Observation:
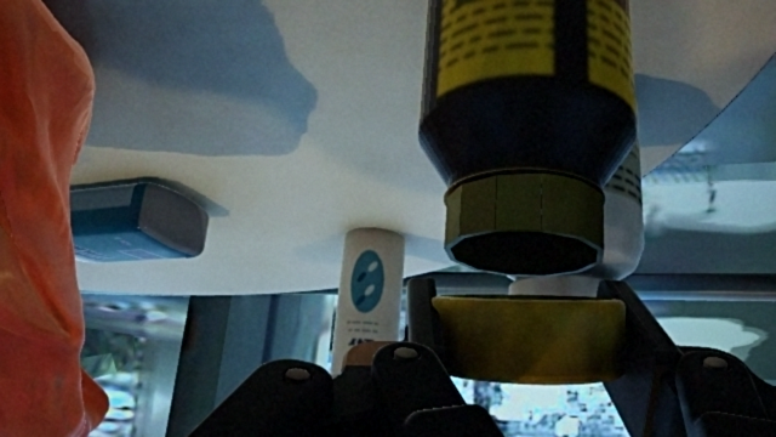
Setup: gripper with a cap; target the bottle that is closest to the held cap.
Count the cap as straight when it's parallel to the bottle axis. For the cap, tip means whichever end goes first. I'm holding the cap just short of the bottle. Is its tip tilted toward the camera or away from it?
Toward the camera.
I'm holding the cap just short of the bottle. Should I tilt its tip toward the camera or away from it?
Away from the camera.
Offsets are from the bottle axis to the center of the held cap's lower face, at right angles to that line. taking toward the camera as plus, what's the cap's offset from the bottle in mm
+3.5 mm
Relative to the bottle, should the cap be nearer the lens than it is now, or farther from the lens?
Farther
